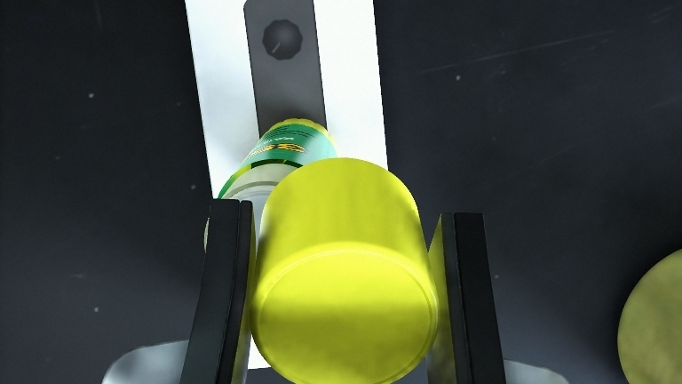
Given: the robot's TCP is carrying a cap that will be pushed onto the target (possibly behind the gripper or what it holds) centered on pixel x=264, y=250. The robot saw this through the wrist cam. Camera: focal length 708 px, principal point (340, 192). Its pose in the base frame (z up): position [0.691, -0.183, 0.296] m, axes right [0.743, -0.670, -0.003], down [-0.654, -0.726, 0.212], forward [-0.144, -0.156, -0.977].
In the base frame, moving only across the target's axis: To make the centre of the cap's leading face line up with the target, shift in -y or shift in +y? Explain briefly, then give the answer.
Move right ≈ -13.8 mm, along [0.59, -0.81, 0.00]
Move away from the camera ≈ 10.1 mm, along [-0.81, -0.59, 0.00]
y: -13.8 × -0.81 + 10.1 × -0.59 = 5.2 mm
So: +y

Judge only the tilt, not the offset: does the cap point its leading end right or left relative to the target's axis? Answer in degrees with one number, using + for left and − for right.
5

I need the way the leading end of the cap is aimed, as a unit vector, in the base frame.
[0.16, 0.22, -0.96]

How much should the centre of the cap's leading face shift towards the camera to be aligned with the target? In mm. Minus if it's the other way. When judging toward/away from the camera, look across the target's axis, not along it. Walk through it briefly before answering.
Leading end at (340, 228), target at (264, 250)
Gap along the axis ≈ 9.0 mm
Pushed straight on, it lands at (340, 216)
Its miss has a component of 47.5 px towards the camera
Scale that way ≈ 4.7 px/mm
Offset = 47.5 / 4.7 = 10.1 mm
So: -10.1

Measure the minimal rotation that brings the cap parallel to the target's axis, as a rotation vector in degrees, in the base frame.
[-13, 9, 0]

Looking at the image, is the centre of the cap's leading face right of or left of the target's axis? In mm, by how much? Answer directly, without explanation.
right, 13.8 mm

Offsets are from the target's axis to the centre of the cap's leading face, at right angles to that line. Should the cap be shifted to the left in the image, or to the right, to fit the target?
It should be shifted to the left.

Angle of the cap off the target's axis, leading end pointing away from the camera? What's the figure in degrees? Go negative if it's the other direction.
-15

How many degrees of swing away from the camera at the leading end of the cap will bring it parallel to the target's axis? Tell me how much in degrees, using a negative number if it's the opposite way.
15
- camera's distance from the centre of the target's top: 14.7 cm
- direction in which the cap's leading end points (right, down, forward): [-0.03, -0.47, 0.88]
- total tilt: 16 deg
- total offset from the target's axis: 17.1 mm
